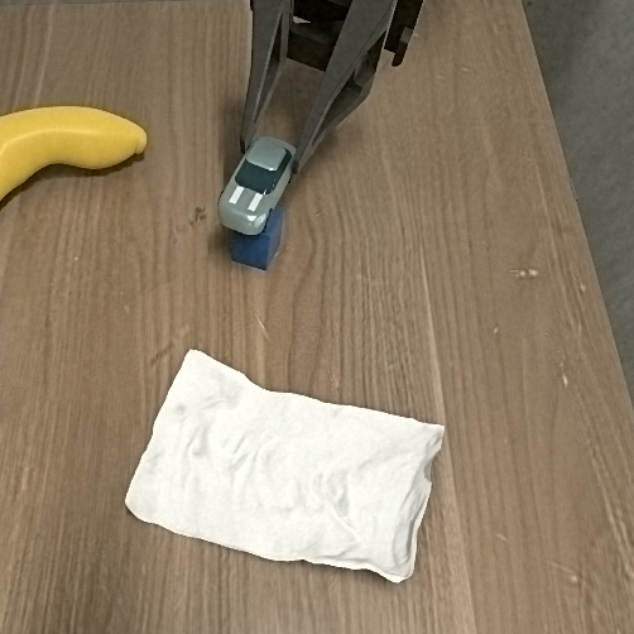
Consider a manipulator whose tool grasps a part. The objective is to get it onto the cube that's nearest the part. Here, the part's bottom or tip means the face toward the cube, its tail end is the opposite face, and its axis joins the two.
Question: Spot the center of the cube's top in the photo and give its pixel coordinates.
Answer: (258, 215)
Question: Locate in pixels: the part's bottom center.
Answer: (256, 195)
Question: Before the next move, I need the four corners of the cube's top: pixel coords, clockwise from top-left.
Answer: (247, 196), (285, 207), (270, 235), (231, 224)
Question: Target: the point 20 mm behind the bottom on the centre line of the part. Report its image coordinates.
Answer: (262, 162)
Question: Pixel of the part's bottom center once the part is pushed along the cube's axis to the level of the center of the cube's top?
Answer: (255, 201)
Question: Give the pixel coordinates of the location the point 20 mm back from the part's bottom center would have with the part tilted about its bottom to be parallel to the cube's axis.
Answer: (258, 160)
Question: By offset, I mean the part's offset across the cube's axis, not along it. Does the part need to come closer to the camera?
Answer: Yes.
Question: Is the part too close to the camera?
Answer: No.
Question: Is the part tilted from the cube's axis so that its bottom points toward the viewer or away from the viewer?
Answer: Away
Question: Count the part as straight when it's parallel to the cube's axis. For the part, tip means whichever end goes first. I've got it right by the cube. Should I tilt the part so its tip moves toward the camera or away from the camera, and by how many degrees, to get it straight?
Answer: Tip toward the camera, 2°
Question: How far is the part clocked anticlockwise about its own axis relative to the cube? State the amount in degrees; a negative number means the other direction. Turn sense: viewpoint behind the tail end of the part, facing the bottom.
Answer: 0
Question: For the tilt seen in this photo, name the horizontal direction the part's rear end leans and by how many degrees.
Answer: Right, 6°
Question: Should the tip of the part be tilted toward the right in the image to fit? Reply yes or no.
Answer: yes
